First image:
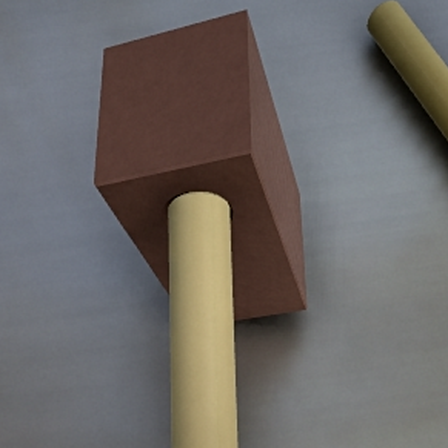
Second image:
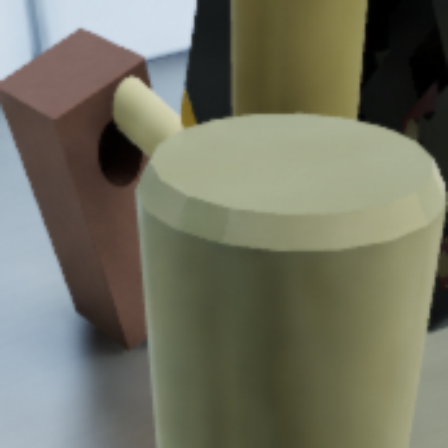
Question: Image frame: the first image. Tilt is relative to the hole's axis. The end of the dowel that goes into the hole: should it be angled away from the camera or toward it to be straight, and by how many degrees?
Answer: Away from the camera, 10°
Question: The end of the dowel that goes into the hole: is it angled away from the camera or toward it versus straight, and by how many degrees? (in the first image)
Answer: Toward the camera, 10°
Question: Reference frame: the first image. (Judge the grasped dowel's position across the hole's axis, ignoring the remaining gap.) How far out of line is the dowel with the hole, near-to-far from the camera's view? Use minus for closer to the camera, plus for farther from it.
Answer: -9 mm
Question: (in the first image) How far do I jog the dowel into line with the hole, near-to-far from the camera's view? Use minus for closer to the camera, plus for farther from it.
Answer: +9 mm
